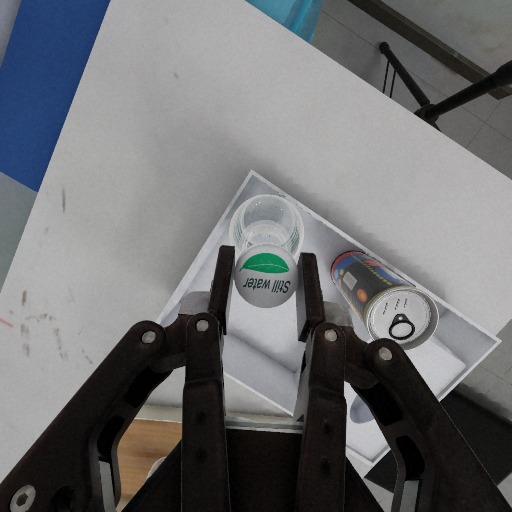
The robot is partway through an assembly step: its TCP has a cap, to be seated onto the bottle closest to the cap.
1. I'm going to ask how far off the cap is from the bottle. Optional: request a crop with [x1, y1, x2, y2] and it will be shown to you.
[190, 210, 330, 350]
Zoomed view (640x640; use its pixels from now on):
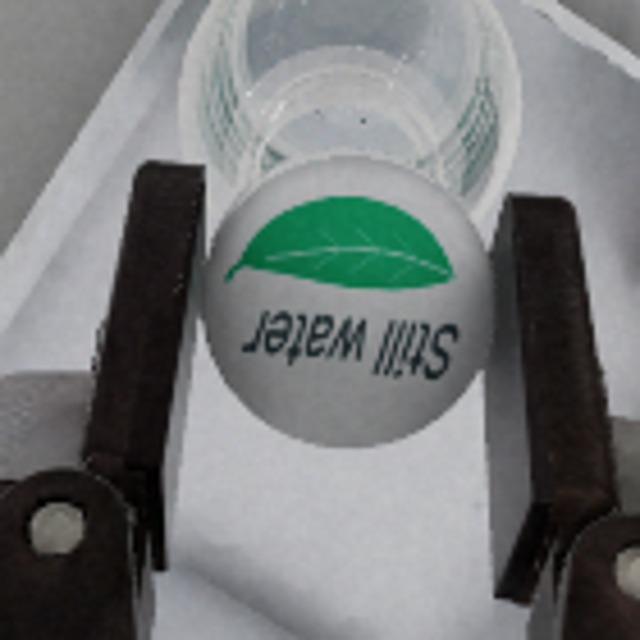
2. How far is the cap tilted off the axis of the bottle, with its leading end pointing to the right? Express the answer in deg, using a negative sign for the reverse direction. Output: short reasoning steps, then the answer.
Leading end at (344, 285)
10 mm back along its center line: (347, 297)
If it were straight, that would be at (343, 312)
The difference has a component of 4.2 px to the right
At about 9.13 px/mm, that's 4.2 / 9.13 = 0.5 mm
Its tail end leans asin(0.5 / 10) = 3° that way, so its leading end points to the left
Answer: -3
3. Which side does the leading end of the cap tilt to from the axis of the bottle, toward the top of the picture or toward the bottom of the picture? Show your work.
Leading end at (344, 285)
10 mm back along its center line: (347, 297)
If it were straight, that would be at (343, 312)
The difference has a component of 14.3 px toward the top of the picture
At about 8.72 px/mm, that's 14.3 / 8.72 = 1.6 mm
Its tail end leans asin(1.6 / 10) = 9° that way, so its leading end points toward the bottom of the picture
Answer: down
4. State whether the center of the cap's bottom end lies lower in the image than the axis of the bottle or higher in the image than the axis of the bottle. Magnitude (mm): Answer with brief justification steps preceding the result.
Leading end at (344, 285), bottle at (340, 195)
Gap along the axis ≈ 5.5 mm
Pushed straight on, it lands at (345, 272)
Its miss has a component of 77.2 px toward the bottom of the picture
Scale that way ≈ 8.01 px/mm
Offset = 77.2 / 8.01 = 9.6 mm
Answer: lower, 9.6 mm
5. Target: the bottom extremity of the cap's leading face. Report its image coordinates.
(344, 422)
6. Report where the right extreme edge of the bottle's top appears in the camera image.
(447, 196)
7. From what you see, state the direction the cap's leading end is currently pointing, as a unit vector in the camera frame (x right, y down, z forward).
[0.00, -0.07, 1.00]
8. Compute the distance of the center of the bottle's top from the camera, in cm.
14.9 cm
